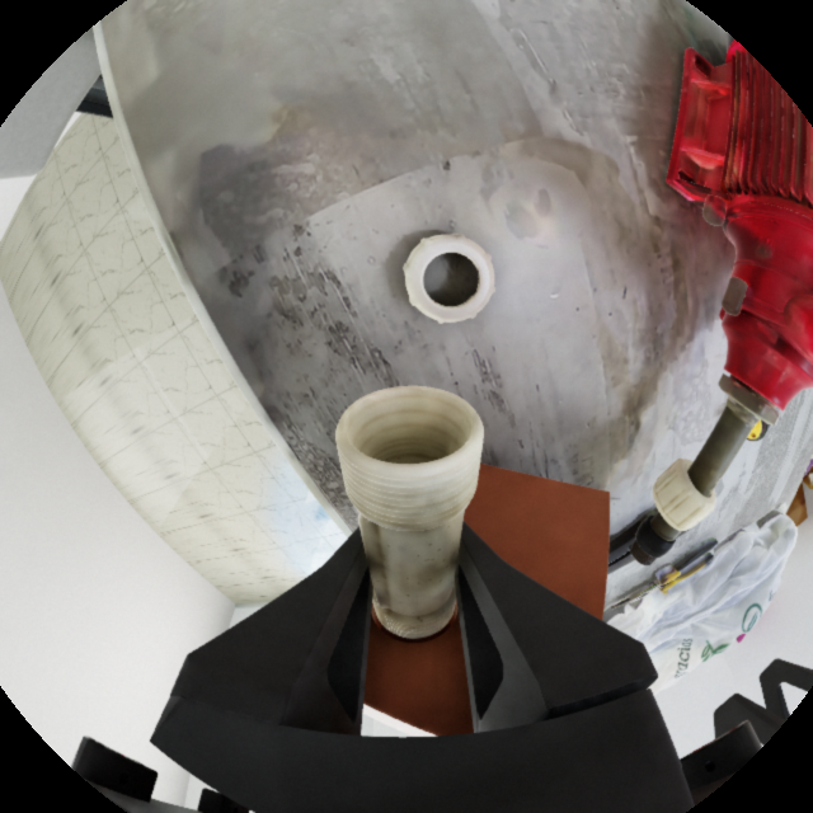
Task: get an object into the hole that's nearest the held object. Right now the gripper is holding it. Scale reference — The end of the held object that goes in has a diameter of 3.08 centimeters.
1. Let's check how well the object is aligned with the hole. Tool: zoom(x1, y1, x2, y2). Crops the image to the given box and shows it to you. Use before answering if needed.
zoom(230, 400, 570, 740)
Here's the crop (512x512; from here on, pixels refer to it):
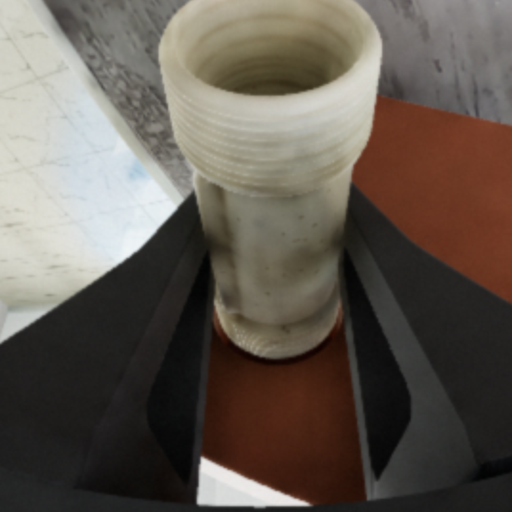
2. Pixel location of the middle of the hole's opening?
(277, 307)
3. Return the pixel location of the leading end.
(277, 306)
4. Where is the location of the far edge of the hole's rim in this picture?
(274, 256)
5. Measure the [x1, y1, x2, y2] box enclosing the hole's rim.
[212, 256, 342, 365]
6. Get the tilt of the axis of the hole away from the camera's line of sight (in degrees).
28
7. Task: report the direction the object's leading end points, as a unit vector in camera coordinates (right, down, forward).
[0.03, 0.84, 0.54]
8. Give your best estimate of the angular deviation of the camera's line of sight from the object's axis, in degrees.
24
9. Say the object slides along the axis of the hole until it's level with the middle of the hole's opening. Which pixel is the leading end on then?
(277, 308)
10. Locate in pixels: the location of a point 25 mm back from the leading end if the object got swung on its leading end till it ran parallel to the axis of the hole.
(275, 255)
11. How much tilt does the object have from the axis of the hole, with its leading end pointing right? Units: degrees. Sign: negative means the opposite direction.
-1
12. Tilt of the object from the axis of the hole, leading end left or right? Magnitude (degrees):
1 deg left
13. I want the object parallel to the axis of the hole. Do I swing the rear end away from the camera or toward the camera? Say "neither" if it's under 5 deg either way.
neither
